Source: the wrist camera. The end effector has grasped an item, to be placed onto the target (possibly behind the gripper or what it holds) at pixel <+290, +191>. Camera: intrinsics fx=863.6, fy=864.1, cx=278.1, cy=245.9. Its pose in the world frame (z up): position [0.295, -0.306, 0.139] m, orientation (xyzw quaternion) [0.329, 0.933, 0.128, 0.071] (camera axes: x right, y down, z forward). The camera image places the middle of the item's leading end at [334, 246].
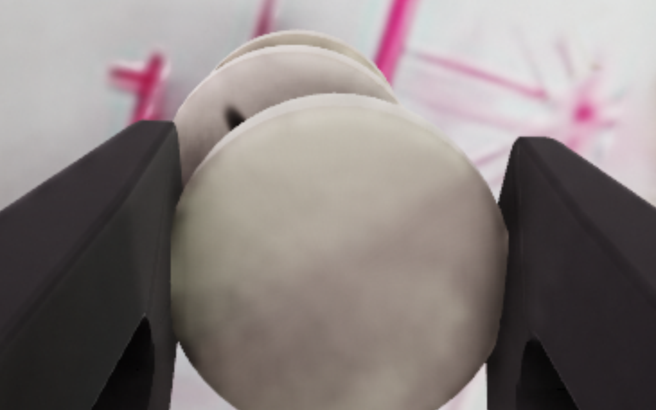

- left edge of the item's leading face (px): [182, 244]
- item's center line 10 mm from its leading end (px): [335, 282]
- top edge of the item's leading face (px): [337, 91]
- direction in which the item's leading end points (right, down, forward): [0.06, -0.27, 0.96]
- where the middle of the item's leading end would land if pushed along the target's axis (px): [333, 216]
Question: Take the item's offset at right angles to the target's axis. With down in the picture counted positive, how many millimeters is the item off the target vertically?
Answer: 2.5 mm
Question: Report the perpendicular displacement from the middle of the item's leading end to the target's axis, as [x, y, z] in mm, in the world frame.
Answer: [1.6, -4.6, 0.0]
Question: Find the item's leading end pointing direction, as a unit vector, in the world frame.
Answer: [0.01, 0.02, -1.00]
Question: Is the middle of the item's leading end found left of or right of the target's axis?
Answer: right
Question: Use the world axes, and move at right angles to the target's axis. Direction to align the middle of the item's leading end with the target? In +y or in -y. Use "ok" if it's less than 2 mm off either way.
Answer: -y
